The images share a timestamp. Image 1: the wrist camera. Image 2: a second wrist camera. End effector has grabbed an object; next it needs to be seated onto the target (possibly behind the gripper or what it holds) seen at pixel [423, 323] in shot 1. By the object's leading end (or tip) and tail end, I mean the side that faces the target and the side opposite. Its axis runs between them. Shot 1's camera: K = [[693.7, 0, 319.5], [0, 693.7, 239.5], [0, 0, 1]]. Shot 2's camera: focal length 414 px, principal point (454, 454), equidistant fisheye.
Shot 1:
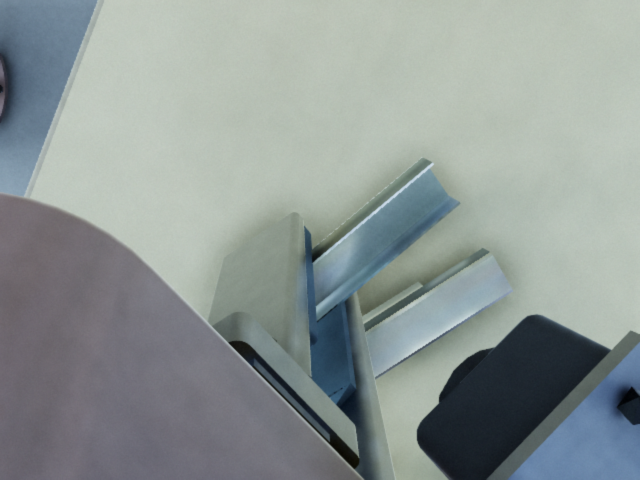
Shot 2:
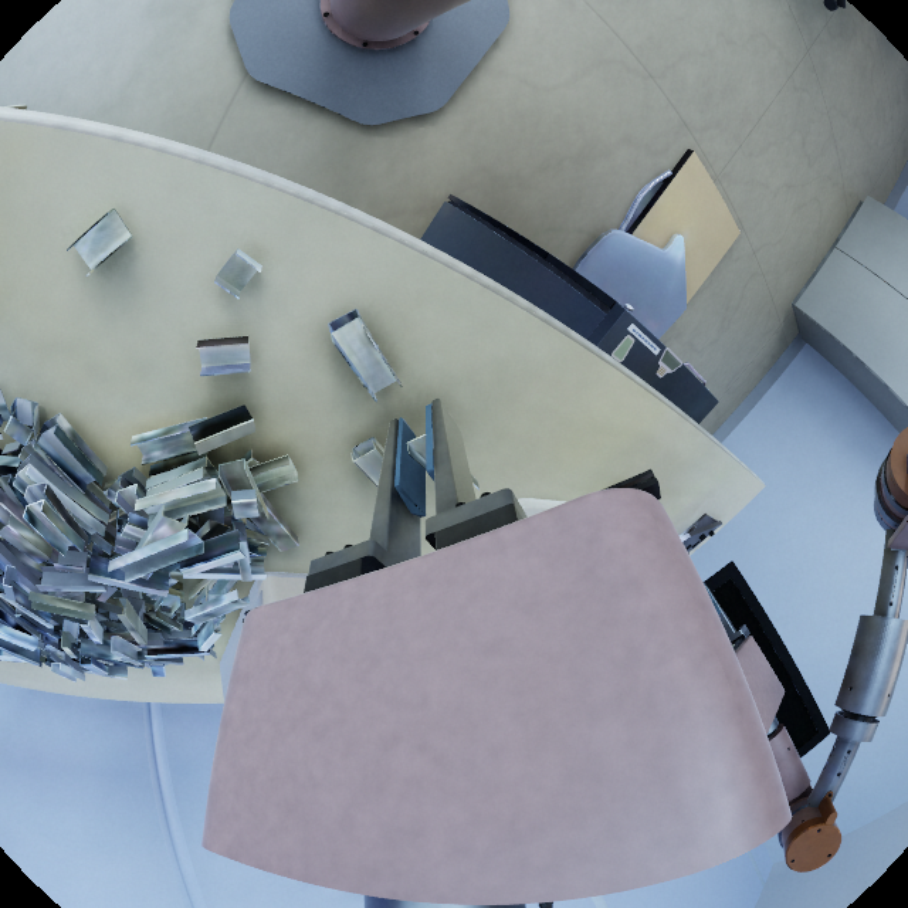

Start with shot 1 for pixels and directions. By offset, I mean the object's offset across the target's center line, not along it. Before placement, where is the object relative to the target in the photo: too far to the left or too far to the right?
It's too far to the left.
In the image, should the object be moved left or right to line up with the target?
Right
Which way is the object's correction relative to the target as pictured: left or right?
Right
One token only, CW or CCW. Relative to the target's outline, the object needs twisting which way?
CW
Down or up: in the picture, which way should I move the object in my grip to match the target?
down
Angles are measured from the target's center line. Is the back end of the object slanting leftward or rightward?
It slants rightward.
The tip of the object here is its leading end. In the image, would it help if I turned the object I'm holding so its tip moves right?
Yes
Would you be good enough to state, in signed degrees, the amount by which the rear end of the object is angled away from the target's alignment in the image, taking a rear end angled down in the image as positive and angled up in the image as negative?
+8°
